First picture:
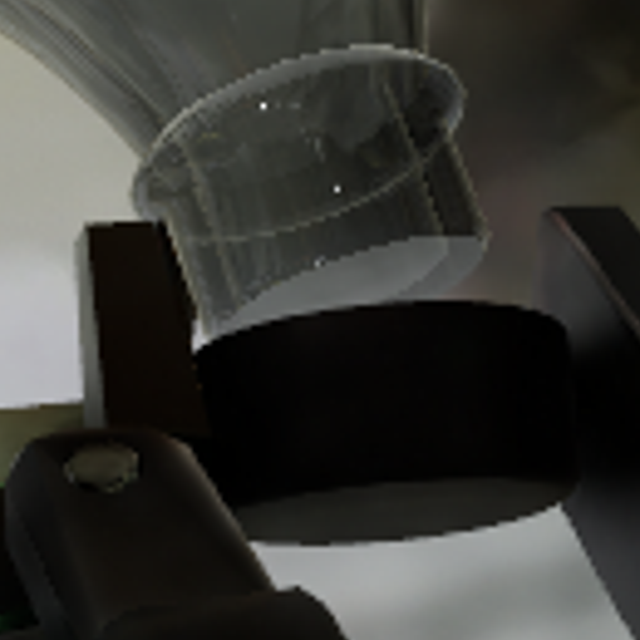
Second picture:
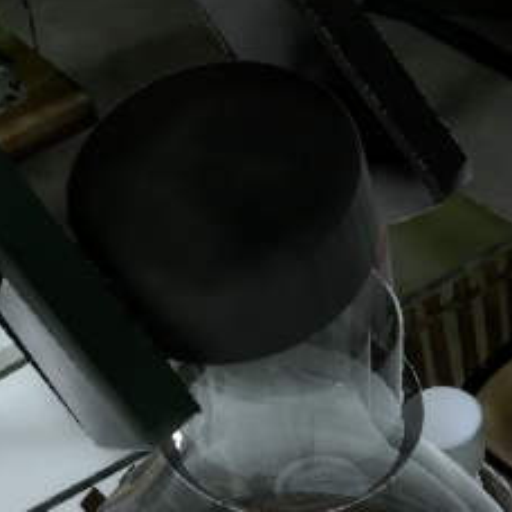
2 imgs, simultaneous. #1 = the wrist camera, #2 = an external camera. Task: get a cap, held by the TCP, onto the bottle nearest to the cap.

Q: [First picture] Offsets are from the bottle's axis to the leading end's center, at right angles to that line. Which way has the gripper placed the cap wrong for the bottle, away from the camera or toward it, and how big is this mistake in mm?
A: Toward the camera, 5.8 mm.
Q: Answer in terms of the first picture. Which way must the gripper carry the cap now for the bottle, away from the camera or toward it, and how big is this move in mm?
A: Away from the camera, 5.8 mm.
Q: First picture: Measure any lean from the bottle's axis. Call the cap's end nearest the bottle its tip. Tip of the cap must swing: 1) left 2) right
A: 1
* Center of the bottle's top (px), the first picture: (349, 299)
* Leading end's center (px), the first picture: (374, 353)
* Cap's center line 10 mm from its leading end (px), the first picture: (384, 479)
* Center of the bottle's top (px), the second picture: (280, 313)
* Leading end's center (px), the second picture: (234, 242)
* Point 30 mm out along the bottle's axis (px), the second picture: (263, 75)
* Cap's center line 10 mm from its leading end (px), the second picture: (214, 181)
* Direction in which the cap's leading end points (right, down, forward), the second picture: [0.21, 0.69, 0.69]
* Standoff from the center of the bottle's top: 6.5 mm
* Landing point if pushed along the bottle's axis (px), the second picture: (238, 289)
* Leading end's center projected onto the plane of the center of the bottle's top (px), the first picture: (349, 278)
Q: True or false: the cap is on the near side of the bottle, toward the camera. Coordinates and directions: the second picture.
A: False
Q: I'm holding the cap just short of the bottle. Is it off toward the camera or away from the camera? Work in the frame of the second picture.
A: It's off away from the camera.
